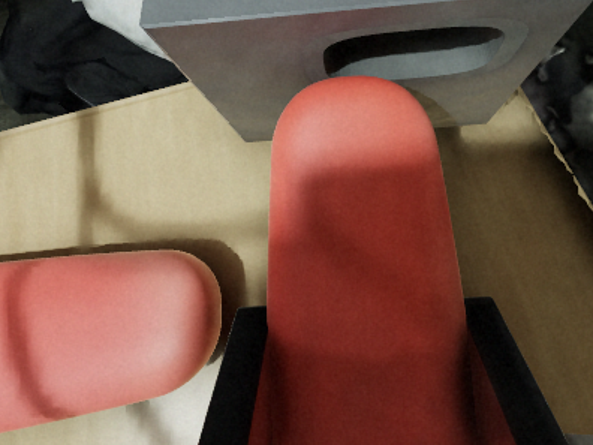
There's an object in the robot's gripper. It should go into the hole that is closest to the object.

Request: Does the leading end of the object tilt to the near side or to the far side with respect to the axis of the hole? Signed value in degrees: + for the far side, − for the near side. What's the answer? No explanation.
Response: -18
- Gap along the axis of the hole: 3.8 mm
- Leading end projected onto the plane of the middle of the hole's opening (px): (347, 62)
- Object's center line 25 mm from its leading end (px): (356, 195)
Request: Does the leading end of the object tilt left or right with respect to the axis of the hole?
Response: Right
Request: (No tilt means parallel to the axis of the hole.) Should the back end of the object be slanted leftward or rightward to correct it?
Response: It should be slanted rightward.
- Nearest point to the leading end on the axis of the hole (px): (413, 72)
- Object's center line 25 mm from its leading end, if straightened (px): (359, 195)
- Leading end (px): (348, 77)
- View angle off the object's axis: 83 deg
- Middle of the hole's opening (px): (410, 57)
